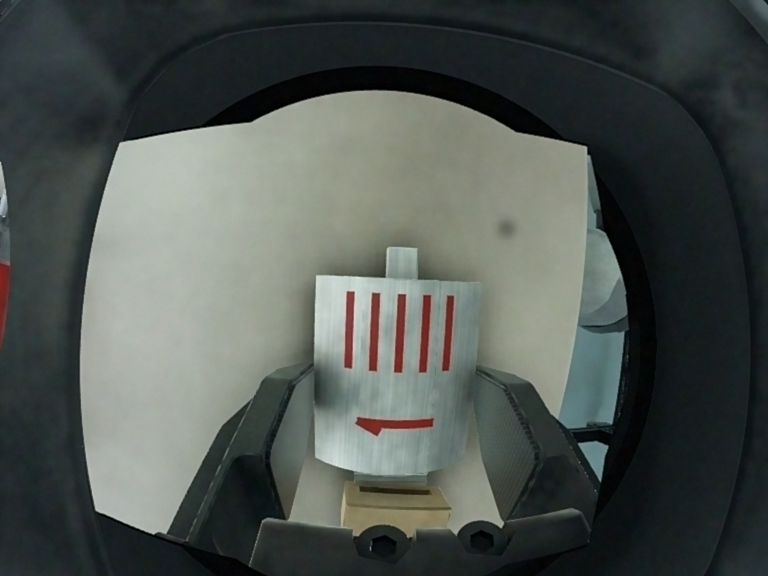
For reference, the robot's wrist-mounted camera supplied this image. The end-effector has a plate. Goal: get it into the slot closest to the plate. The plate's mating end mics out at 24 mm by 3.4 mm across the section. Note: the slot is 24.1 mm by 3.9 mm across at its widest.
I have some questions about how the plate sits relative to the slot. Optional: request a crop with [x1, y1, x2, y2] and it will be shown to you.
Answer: [230, 150, 610, 530]
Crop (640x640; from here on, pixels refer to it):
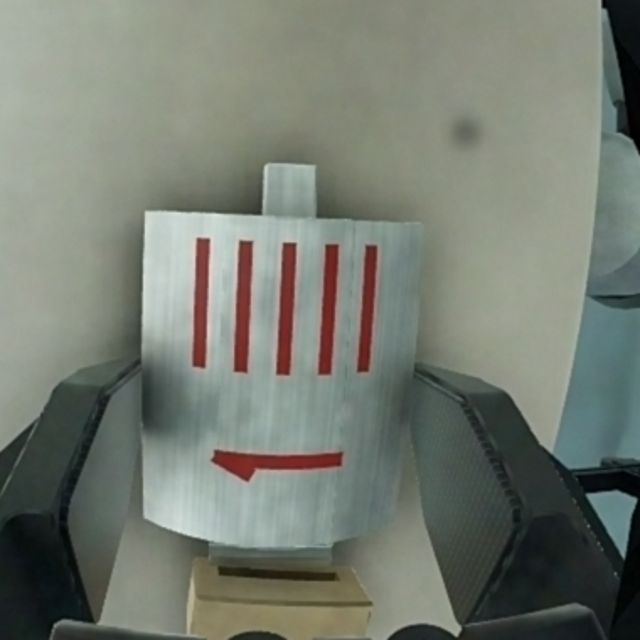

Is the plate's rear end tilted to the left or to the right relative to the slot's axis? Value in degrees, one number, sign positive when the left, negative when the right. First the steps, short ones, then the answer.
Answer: Leading end at (269, 563)
50 mm back along its center line: (283, 323)
If it were straight, that would be at (309, 321)
The difference has a component of 24.3 px to the left
At about 5.55 px/mm, that's 24.3 / 5.55 = 4.4 mm
Its rear end leans asin(4.4 / 50) = 5° that way, so its leading end points to the right
Answer: 5

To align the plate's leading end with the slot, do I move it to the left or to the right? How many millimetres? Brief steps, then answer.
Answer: Leading end at (269, 563), slot at (279, 574)
Gap along the axis ≈ 2.2 mm
Pushed straight in, it lands at (267, 572)
Its miss has a component of 12.0 px to the left
Scale that way ≈ 5.0 px/mm
Offset = 12.0 / 5.0 = 2.4 mm
Answer: right, 2.4 mm

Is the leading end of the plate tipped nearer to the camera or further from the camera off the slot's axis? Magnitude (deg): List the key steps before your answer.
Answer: If it were straight, the plate would be seen about 62° from end-on
It's seen about 55° from end-on
Its rear end leans 62 - 55 = 7° nearer to the camera, so its leading end points further from the camera
Answer: further, 7°

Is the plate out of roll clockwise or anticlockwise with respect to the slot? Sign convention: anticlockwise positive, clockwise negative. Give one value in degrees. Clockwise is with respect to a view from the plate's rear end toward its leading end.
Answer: -4

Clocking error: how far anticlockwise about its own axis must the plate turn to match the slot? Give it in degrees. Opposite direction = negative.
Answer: 4

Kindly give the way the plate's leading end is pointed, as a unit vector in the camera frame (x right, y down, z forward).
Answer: [-0.04, 1.00, 0.03]

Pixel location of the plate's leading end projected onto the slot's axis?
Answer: (281, 565)
